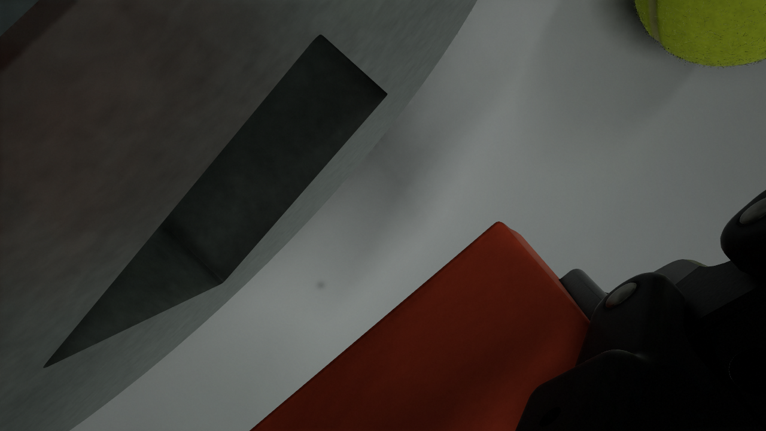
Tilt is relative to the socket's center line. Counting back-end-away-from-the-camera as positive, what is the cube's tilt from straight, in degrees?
-10 degrees

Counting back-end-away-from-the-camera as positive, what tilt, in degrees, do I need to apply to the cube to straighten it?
10 degrees

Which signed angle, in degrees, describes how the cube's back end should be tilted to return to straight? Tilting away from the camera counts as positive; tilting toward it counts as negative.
+10°

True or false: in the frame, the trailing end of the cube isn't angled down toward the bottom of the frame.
False

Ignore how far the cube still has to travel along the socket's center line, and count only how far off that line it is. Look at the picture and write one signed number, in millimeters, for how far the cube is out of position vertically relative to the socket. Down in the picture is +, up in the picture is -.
-1.2 mm

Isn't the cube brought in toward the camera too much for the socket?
No

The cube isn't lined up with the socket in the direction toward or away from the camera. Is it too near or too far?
Too far
